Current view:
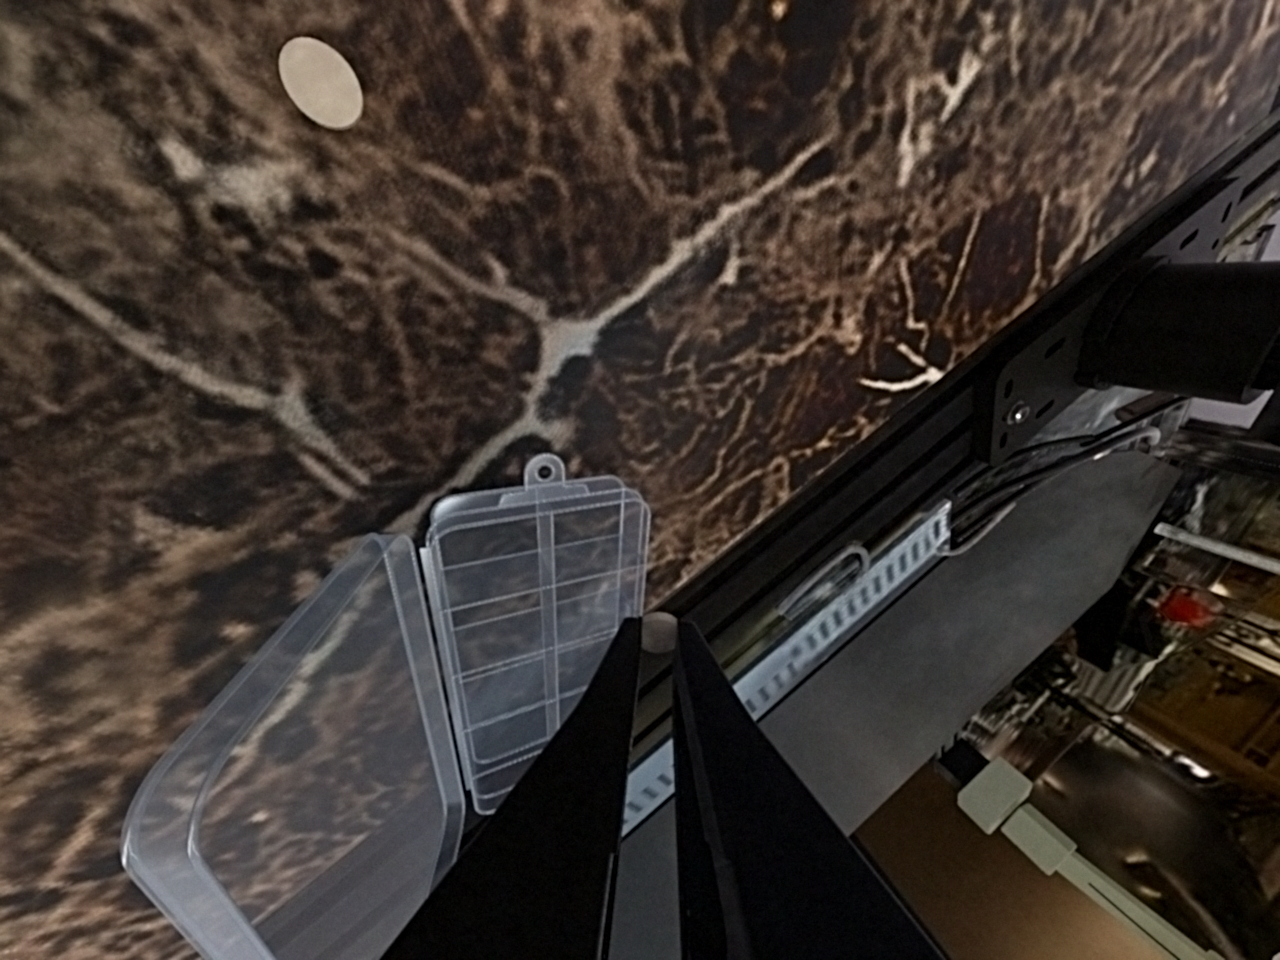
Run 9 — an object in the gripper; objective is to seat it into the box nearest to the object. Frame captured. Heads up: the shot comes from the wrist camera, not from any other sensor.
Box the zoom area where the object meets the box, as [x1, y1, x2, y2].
[480, 400, 900, 820]
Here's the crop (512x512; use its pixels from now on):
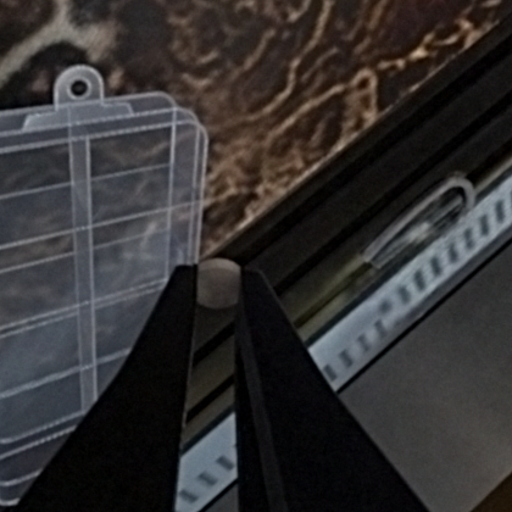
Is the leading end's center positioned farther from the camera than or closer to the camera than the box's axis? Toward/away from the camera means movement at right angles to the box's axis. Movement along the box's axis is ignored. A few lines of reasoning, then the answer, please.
Leading end at (217, 275), box at (145, 316)
Gap along the axis ≈ 27.3 mm
Pushed straight in, it lands at (168, 202)
Its miss has a component of 84.8 px closer to the camera
Scale that way ≈ 2.5 px/mm
Offset = 84.8 / 2.5 = 33.9 mm
So: Closer
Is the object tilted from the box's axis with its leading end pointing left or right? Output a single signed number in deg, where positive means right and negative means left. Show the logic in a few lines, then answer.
Leading end at (217, 275)
10 mm back along its center line: (218, 314)
If it were straight, that would be at (240, 309)
The difference has a component of 21.5 px left
At about 5.06 px/mm, that's 21.5 / 5.06 = 4.2 mm
Its back end leans asin(4.2 / 10) = 25° that way, so its leading end points right
So: 25
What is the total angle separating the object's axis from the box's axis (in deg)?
26 degrees
